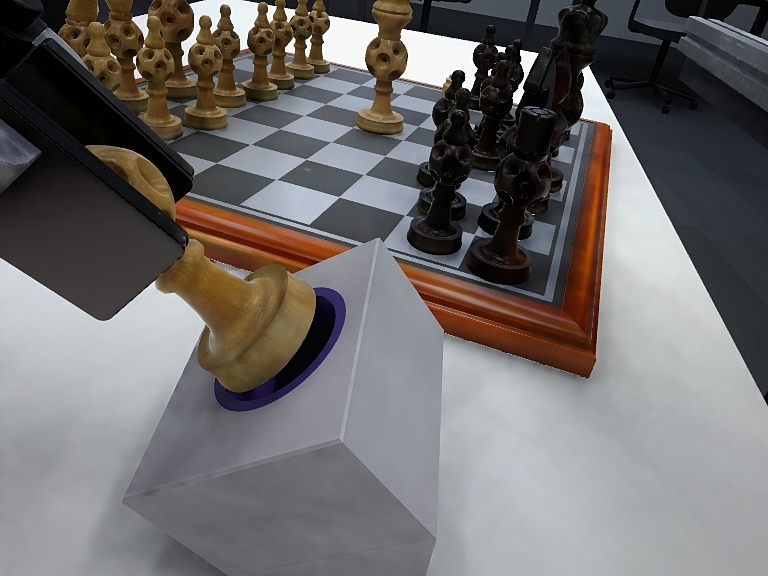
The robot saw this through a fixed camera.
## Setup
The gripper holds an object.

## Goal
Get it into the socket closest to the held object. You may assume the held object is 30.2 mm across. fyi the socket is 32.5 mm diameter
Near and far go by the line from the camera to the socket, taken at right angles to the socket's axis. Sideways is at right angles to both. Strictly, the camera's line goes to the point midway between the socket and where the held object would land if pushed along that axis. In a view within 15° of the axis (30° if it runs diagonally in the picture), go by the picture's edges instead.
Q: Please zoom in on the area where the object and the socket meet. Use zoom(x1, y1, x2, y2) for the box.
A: zoom(80, 190, 360, 470)
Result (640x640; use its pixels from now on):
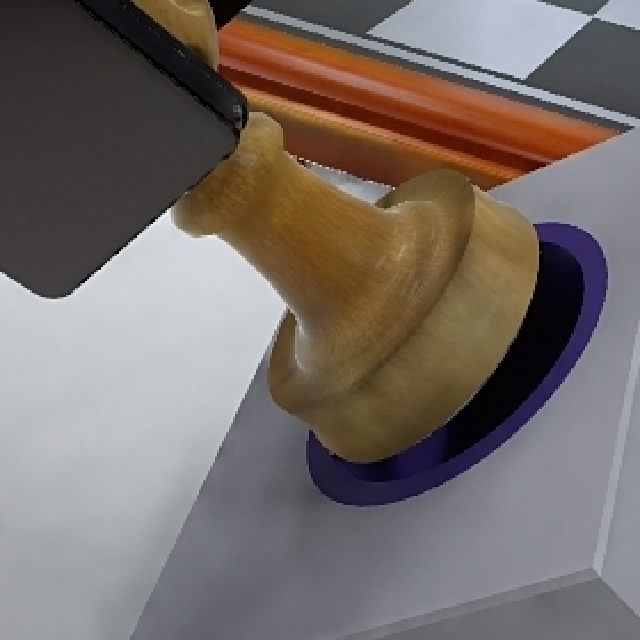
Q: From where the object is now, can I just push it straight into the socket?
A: Not yet. Swing the object's back end 9° right, pivoting on its leading end. Move the object 2 mm away from the camera. Then slide it straight in.
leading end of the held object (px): [435, 335]
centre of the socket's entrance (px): [453, 353]
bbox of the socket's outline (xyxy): [328, 241, 584, 482]
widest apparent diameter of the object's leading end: 301 px
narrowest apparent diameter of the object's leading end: 137 px
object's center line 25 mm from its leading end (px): [241, 191]
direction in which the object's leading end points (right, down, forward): [0.61, 0.58, 0.54]
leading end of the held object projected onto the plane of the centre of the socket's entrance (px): [460, 361]
